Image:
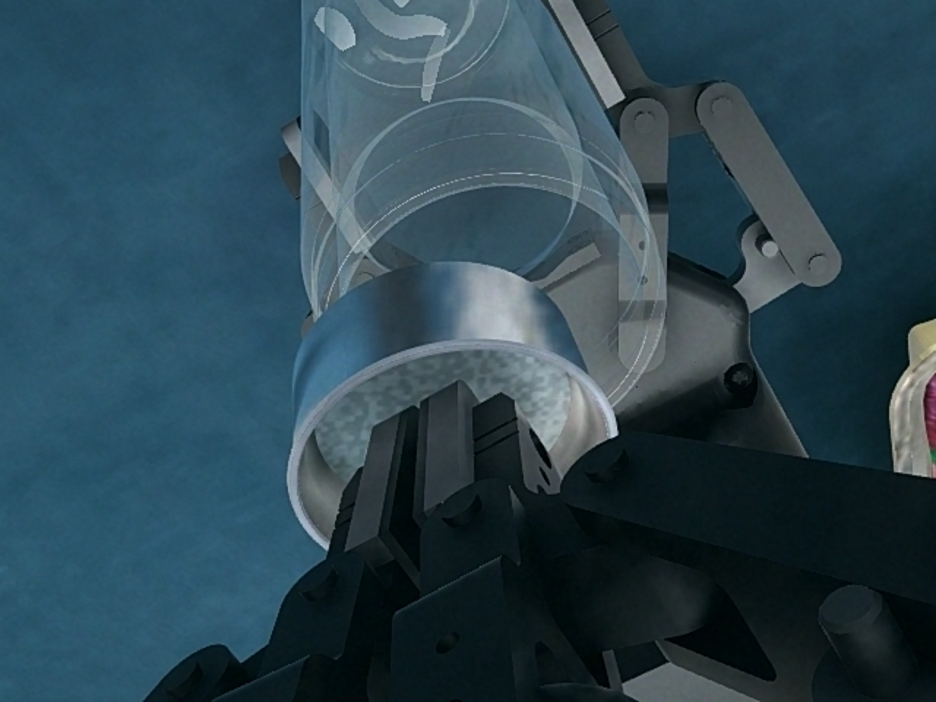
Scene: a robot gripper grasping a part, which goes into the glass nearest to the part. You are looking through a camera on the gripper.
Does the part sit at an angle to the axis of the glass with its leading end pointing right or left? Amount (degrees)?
2.2 degrees left

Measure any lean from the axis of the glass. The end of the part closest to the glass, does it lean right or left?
It leans left.

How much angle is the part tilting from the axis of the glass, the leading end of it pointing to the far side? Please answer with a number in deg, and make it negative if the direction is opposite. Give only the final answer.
-5.1

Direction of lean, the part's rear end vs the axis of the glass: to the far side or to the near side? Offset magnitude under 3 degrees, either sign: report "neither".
Far side

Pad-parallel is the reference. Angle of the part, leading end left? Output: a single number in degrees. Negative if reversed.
0.2

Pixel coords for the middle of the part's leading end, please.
(435, 377)

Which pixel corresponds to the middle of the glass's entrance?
(496, 326)

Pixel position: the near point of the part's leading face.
(410, 264)

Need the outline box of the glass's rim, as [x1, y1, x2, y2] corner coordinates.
[341, 188, 648, 445]

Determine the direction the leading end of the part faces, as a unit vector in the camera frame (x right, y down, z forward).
[-0.17, -0.64, 0.75]

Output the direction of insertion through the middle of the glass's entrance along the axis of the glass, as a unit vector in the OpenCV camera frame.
[-0.12, -0.58, 0.81]

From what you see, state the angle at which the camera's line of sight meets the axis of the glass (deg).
35.1

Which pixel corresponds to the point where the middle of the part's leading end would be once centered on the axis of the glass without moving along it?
(505, 364)

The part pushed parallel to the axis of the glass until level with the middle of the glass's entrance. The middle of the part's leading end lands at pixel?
(429, 339)

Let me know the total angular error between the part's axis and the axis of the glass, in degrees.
5.6
